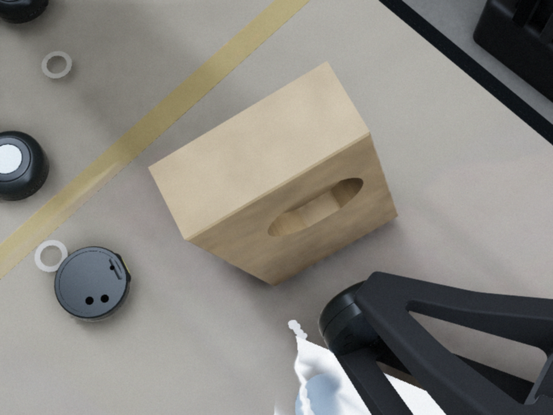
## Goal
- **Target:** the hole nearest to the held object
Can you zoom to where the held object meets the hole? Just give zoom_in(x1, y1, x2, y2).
zoom_in(240, 120, 520, 400)
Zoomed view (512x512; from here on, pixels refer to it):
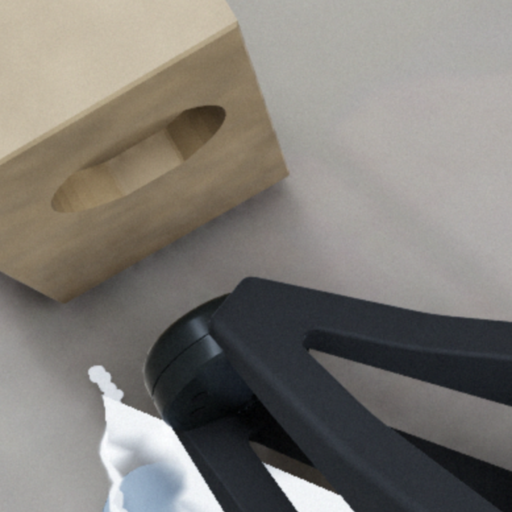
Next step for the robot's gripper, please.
Swing the held object's tail end 16 degrees farther from the camera, pivoting on its leading end. Shift the held object 4.2 mm right and 18.7 mm closer to the camera. Then guide it straight in.
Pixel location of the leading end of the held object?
[205, 327]
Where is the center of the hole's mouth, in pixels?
[139, 160]
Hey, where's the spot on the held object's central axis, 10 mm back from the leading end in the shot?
[231, 372]
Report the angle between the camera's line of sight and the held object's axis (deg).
66
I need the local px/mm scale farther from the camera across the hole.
1.5
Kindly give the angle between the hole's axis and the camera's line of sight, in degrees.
75
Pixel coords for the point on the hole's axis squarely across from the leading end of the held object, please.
[218, 301]
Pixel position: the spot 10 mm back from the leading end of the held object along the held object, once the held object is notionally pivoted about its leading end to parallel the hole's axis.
[232, 375]
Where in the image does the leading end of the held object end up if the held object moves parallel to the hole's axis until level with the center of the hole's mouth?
[131, 195]
